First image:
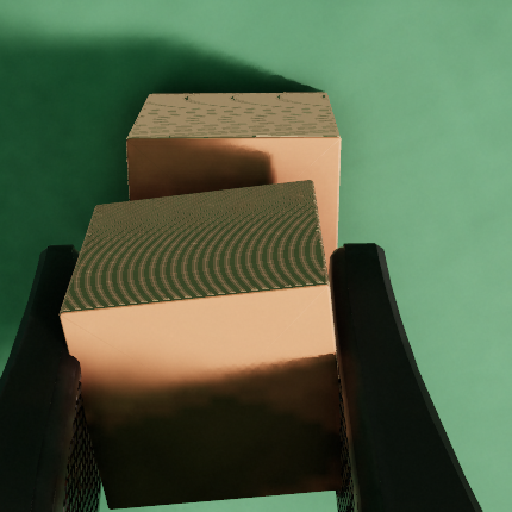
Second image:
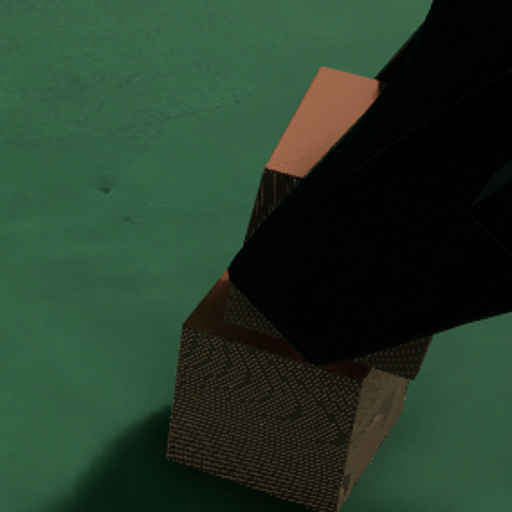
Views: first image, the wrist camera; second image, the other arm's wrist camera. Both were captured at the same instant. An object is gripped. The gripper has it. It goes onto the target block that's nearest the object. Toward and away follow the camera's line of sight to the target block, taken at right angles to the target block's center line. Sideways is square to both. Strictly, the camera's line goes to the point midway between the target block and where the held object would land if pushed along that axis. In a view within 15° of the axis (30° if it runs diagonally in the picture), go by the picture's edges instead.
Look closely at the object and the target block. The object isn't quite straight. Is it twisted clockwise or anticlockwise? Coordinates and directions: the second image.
anticlockwise
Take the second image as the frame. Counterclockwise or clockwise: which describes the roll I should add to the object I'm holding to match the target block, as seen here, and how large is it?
Clockwise, 6.8°.
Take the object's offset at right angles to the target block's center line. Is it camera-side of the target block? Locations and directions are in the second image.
Yes.
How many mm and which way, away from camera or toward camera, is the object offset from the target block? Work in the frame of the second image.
4 mm toward the camera.
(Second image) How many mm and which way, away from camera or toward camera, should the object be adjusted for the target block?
4 mm away from the camera.
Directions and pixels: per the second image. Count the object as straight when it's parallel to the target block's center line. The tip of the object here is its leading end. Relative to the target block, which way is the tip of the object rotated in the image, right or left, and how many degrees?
Left, 5.6 degrees
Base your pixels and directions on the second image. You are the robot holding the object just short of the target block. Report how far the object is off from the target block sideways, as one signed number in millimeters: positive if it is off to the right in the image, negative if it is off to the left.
+5 mm
